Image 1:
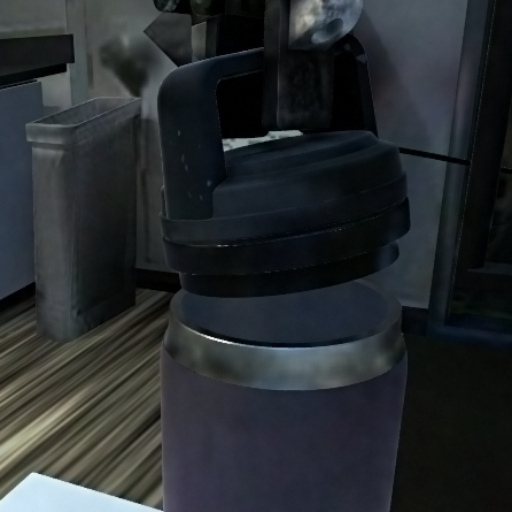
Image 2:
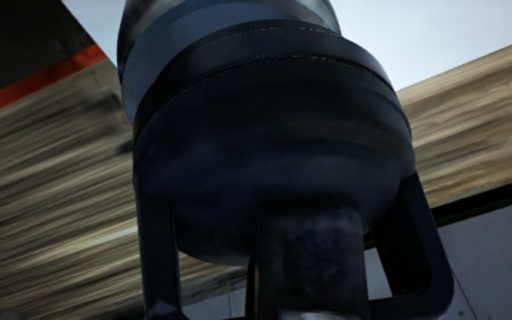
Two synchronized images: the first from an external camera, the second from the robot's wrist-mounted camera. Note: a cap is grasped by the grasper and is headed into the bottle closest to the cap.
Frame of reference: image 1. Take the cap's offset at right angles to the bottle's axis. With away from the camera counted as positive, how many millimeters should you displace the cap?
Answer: 8.8 mm

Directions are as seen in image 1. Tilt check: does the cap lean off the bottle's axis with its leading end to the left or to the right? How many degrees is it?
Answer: Right, 9 degrees

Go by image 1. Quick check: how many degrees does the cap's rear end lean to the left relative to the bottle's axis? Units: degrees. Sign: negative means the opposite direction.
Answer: 9

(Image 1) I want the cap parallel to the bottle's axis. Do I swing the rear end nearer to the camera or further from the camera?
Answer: Nearer

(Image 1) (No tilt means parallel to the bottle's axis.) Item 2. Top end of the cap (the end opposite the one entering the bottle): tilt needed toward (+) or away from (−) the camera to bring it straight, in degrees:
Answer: 5°

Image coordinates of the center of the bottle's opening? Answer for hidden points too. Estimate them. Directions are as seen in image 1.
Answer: x=281, y=302

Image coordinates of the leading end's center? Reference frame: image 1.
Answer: x=284, y=266

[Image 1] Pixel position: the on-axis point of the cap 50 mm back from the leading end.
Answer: x=266, y=113

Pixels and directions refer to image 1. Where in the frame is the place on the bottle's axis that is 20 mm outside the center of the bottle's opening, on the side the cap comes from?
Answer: x=283, y=248

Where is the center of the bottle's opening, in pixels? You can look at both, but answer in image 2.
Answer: x=237, y=99

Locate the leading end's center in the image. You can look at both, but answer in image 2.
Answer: x=260, y=113

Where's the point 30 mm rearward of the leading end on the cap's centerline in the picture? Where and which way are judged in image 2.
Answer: x=278, y=195

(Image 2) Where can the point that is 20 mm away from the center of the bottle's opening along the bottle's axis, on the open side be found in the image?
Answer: x=242, y=137

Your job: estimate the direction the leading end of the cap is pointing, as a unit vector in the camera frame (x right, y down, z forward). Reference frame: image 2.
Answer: [-0.15, -0.81, 0.57]

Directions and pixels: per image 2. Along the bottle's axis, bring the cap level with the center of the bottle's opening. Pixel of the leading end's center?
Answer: x=254, y=83

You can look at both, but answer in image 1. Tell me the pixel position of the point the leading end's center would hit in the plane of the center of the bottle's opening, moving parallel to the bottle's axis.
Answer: x=282, y=312

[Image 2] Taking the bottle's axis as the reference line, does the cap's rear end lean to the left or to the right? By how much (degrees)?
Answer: Right, 1 degree

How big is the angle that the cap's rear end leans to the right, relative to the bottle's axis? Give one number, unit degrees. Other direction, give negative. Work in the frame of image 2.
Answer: 1
